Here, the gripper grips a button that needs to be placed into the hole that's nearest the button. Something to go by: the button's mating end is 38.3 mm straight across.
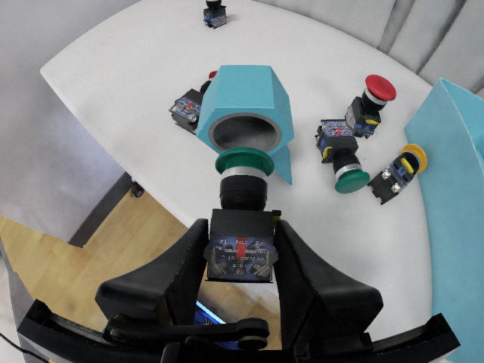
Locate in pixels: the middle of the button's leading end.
[244, 160]
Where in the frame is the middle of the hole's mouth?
[244, 137]
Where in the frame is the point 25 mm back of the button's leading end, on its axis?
[243, 196]
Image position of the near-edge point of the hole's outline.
[245, 116]
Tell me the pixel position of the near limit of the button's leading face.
[245, 145]
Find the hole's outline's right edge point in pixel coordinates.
[276, 138]
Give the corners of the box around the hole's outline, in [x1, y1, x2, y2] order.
[213, 116, 277, 153]
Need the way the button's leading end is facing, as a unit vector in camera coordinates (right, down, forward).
[0.05, -0.90, 0.43]
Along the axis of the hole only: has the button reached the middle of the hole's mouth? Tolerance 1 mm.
No
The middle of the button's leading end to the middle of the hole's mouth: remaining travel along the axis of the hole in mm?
16.3 mm
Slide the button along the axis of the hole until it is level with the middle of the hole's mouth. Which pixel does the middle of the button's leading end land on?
[245, 140]
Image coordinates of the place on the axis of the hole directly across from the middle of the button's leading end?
[244, 157]
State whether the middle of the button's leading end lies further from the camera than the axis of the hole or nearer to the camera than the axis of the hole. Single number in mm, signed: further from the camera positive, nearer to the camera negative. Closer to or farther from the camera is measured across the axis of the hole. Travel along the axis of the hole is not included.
+3.4
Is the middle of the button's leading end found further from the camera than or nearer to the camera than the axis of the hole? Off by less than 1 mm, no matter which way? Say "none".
Further
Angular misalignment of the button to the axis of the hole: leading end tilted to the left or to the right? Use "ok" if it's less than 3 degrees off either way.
ok
